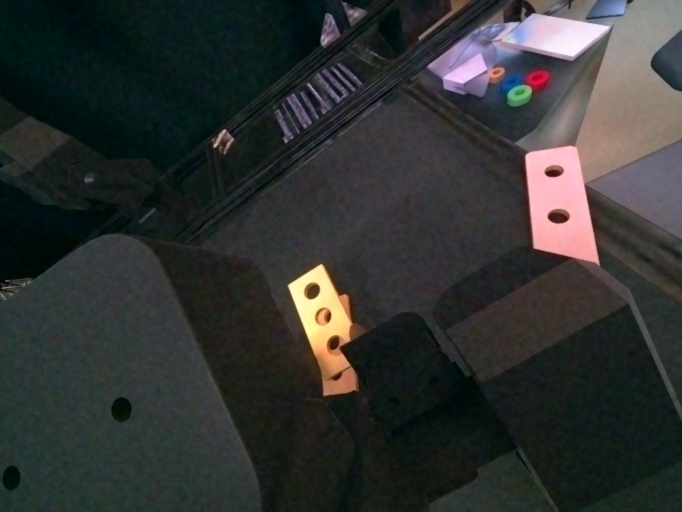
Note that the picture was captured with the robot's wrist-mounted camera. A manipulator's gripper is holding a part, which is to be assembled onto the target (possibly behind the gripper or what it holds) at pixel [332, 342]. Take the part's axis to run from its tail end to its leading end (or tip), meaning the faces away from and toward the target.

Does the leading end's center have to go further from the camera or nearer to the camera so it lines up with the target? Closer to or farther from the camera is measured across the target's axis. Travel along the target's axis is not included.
further
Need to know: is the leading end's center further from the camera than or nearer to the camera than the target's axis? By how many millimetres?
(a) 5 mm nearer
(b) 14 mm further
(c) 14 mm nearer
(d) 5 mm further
a
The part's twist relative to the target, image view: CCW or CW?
CCW
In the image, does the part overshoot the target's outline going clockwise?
No.
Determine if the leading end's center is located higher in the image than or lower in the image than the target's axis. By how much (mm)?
higher, 13 mm
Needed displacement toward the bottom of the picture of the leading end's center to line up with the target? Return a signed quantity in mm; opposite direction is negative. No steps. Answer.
13
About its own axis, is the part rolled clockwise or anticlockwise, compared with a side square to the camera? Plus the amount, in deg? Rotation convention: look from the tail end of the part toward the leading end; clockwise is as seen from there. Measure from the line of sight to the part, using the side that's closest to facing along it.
clockwise, 34°
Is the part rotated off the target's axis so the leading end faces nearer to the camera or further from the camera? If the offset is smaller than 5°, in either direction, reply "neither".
further
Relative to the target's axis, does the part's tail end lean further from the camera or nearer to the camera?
nearer
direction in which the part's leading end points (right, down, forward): [0.35, 0.41, 0.84]
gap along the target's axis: 30 mm
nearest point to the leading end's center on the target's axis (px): x=311, y=333
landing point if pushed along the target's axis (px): x=345, y=328
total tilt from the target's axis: 6°
